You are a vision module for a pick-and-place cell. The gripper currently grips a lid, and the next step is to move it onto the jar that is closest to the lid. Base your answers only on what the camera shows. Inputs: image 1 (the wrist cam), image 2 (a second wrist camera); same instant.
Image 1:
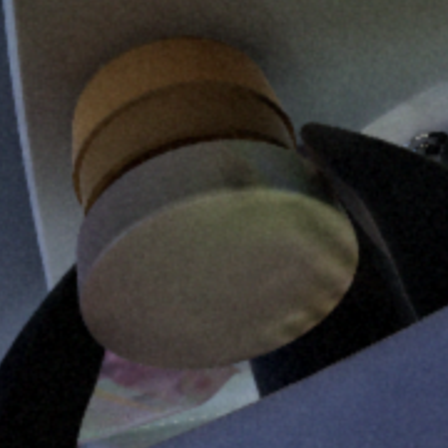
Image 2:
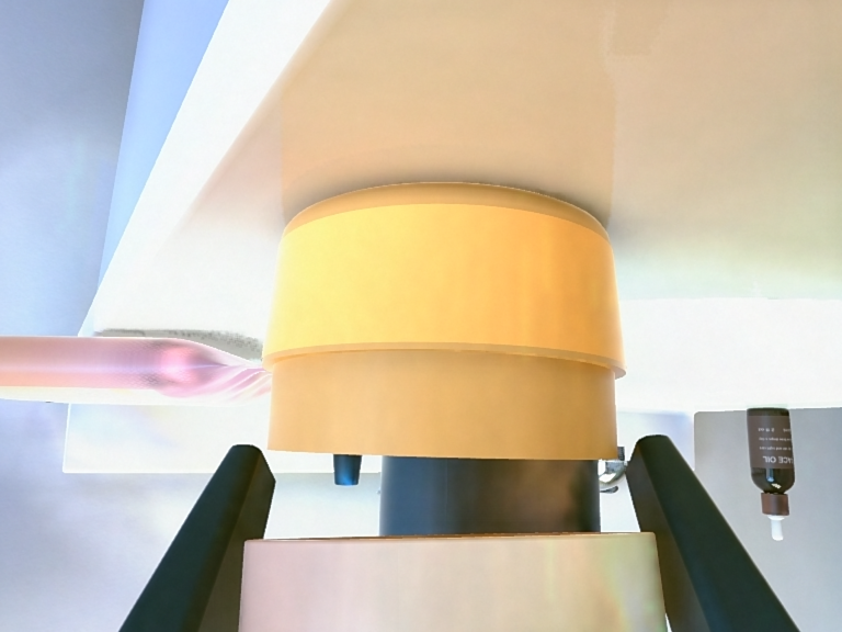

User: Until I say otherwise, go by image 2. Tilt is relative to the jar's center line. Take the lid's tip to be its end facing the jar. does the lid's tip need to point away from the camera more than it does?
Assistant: no
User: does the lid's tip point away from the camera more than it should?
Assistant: yes
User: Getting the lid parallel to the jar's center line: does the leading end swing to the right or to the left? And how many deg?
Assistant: Right, 3 degrees
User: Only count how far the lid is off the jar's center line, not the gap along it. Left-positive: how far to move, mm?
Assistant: 1.6 mm
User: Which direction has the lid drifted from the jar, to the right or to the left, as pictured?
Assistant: It has drifted to the right.
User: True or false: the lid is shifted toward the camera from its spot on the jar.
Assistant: True
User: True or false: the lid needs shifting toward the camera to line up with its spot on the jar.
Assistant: False
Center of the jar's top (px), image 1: (197,210)
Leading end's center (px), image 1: (210,246)
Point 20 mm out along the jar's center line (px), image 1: (213,268)
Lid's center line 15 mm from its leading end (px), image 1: (223,289)
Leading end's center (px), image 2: (447,535)
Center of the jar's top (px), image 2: (440,453)
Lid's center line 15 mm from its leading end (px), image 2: (450,625)
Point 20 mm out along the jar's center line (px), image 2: (438,563)
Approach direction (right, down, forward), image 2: [0.02, -0.98, 0.20]
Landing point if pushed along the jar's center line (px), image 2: (448,453)
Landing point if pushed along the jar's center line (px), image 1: (198,204)
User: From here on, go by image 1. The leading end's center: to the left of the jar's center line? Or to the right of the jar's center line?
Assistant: Right
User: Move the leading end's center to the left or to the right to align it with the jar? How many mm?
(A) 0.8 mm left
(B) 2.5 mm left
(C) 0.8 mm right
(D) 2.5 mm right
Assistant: A
